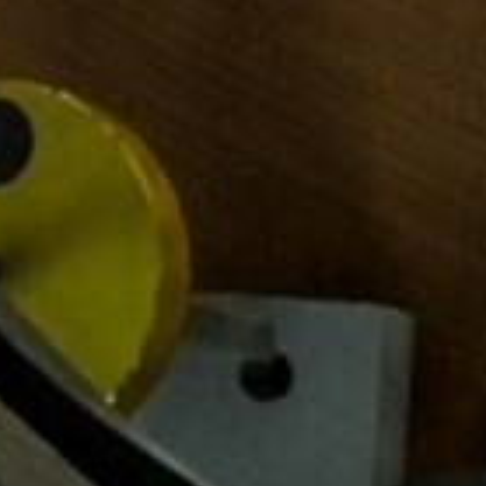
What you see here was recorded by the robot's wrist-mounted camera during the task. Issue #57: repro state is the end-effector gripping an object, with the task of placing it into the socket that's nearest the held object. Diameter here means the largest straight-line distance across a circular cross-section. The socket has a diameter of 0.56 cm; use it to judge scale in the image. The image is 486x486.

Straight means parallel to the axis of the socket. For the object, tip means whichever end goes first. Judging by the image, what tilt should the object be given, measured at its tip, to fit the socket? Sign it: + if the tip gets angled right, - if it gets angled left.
-13.3°
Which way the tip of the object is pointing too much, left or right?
It points too much to the right.
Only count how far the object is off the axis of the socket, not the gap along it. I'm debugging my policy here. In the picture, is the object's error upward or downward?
Upward
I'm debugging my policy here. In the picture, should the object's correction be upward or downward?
Downward
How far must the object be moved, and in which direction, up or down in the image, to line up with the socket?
3.5 mm down
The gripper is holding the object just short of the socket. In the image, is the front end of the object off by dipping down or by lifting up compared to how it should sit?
down
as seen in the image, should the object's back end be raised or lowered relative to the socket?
it should be lowered.
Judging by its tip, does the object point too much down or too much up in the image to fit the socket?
down
